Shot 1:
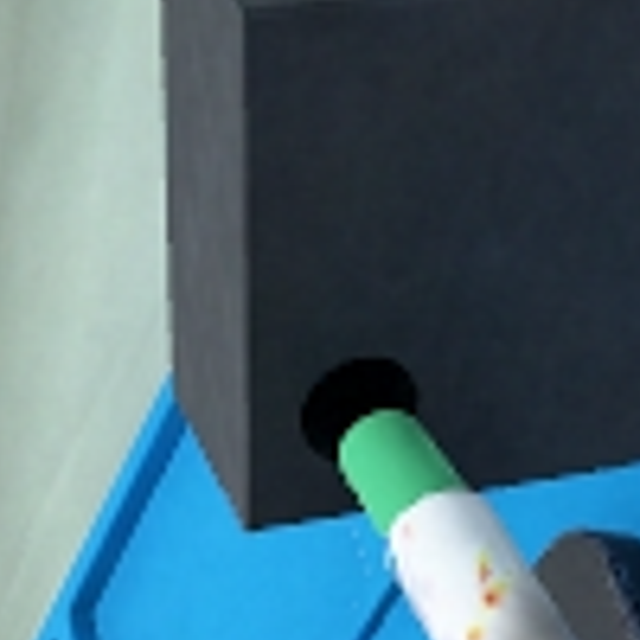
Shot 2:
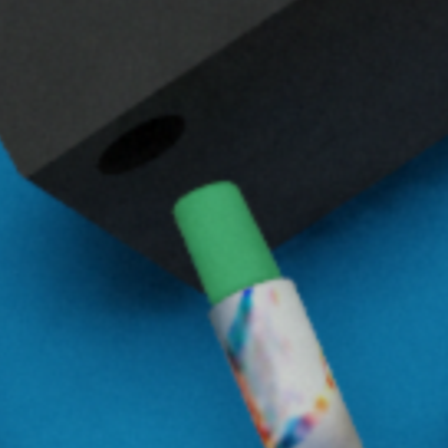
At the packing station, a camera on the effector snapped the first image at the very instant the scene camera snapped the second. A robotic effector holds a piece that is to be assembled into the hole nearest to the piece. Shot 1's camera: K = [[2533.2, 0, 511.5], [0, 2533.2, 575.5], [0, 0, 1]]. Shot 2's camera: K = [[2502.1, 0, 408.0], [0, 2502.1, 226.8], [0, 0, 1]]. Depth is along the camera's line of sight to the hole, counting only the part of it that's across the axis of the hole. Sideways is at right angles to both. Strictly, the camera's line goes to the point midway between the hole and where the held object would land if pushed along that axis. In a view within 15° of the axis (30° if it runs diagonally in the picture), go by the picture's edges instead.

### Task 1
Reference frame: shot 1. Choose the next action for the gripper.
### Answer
Tilt the piece's back end 10° to the near side, pivoting on its leading end. Shift the piece 0.36 cm to the far side. Then slide it straight in.
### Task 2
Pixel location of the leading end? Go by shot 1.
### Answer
(376, 439)
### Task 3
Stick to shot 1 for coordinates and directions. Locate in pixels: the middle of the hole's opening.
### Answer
(360, 410)
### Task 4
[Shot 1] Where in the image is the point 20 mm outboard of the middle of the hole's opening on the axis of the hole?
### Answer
(441, 541)
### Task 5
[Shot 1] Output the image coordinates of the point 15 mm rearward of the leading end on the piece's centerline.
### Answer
(450, 561)
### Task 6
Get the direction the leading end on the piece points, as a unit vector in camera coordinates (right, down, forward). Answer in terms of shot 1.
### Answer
[-0.42, -0.67, 0.61]
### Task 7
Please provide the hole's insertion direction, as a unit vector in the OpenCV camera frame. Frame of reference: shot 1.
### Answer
[-0.37, -0.57, 0.74]
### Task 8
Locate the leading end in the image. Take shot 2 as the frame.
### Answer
(203, 194)
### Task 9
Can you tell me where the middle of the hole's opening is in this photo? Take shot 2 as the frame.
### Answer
(141, 145)
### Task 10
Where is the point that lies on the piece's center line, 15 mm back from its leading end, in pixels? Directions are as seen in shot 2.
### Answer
(257, 324)
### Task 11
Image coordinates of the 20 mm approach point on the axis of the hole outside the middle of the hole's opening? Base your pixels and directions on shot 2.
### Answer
(233, 299)
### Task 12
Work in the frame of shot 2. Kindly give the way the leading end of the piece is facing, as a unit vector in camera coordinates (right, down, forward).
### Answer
[-0.39, -0.90, 0.21]
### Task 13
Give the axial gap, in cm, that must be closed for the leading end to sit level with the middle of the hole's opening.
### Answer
0.91 cm
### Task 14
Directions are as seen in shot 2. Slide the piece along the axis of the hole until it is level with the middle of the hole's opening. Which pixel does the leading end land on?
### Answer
(161, 124)
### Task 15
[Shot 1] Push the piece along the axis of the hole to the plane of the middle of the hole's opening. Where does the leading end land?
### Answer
(341, 382)
